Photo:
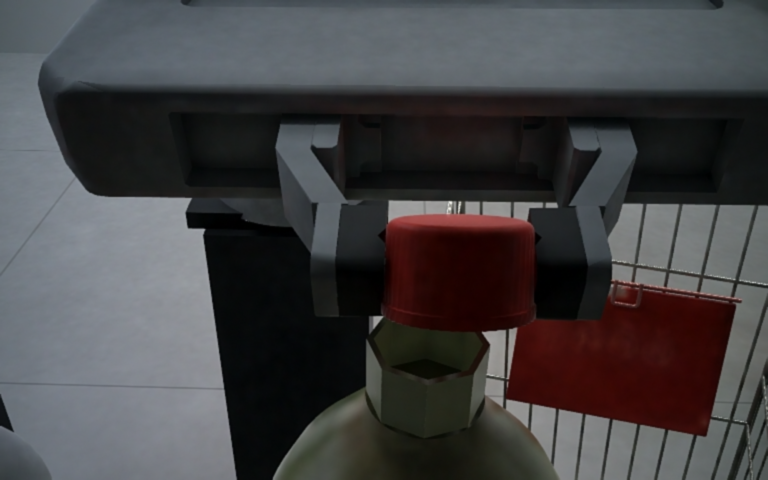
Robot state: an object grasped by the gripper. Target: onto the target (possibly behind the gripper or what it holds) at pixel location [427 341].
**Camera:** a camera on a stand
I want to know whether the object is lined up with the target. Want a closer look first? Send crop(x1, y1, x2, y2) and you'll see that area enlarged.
crop(310, 190, 600, 480)
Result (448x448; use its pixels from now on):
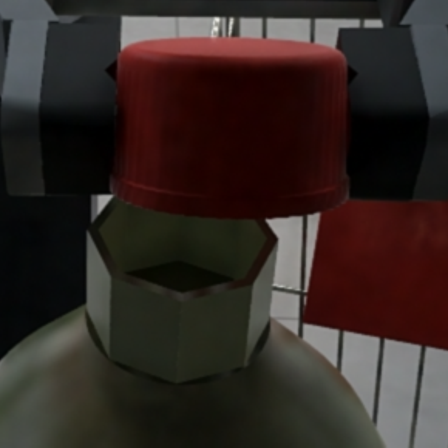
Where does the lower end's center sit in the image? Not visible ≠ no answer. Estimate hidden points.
[228, 191]
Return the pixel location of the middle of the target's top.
[181, 233]
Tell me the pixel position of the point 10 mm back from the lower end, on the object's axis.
[230, 115]
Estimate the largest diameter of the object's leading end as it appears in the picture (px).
239
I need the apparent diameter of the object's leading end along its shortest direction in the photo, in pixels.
53
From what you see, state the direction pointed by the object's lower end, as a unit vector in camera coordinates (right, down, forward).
[-0.01, 0.99, 0.13]
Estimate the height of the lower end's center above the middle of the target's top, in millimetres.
7.3
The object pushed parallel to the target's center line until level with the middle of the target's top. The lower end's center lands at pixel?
[224, 233]
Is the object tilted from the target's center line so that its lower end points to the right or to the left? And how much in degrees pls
3° right
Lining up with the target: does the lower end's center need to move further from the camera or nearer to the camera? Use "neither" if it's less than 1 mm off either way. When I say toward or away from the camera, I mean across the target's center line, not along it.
neither
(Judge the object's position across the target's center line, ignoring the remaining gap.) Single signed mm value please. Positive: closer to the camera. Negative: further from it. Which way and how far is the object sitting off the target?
-0.7
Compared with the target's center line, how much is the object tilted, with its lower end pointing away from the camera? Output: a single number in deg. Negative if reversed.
-26
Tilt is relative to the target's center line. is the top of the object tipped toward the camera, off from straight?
no
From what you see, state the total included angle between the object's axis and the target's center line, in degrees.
26
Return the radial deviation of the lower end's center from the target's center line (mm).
5.8
